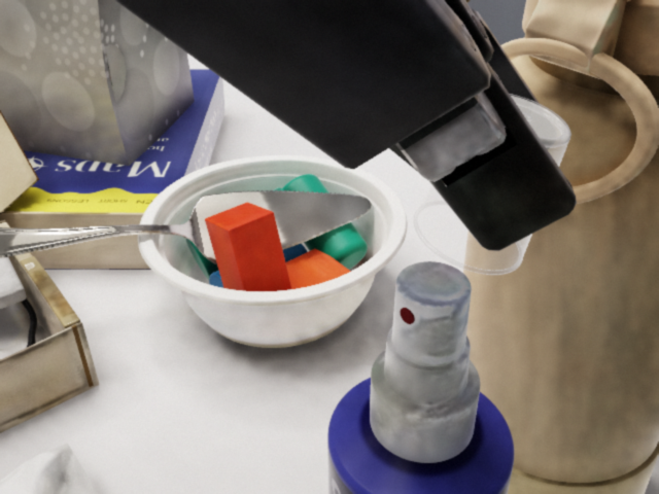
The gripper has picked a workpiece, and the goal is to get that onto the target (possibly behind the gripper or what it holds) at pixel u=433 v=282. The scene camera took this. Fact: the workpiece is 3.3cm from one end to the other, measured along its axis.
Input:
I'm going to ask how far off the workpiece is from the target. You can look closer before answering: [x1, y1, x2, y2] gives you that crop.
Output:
[290, 70, 620, 400]
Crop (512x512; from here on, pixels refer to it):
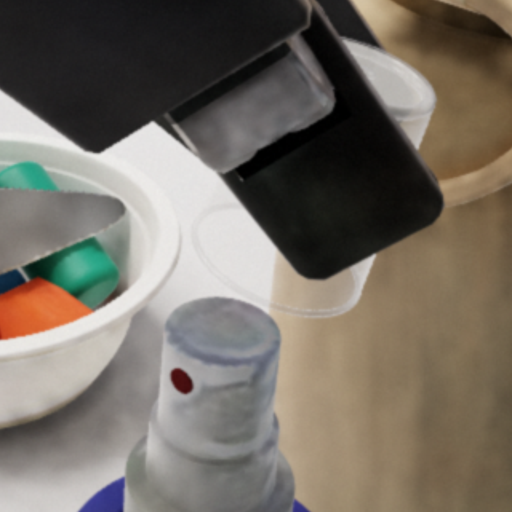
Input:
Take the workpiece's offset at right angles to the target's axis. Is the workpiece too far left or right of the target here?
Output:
right
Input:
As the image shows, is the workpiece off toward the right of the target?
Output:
Yes
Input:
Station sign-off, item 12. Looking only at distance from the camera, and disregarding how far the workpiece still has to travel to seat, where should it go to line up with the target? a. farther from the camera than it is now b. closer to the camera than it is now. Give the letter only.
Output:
b
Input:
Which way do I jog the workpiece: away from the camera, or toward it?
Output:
toward
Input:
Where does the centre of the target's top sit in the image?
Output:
[222, 329]
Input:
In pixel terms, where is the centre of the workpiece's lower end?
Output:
[275, 259]
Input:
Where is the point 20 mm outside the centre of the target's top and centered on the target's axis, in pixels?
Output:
[232, 216]
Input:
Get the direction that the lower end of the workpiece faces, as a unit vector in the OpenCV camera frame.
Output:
[-0.27, 0.77, 0.58]
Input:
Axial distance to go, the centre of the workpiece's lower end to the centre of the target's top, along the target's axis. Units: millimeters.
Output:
6 mm
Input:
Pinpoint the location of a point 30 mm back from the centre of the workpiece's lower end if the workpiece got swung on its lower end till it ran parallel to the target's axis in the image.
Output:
[296, 80]
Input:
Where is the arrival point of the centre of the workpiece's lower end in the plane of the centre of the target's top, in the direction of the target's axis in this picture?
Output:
[271, 292]
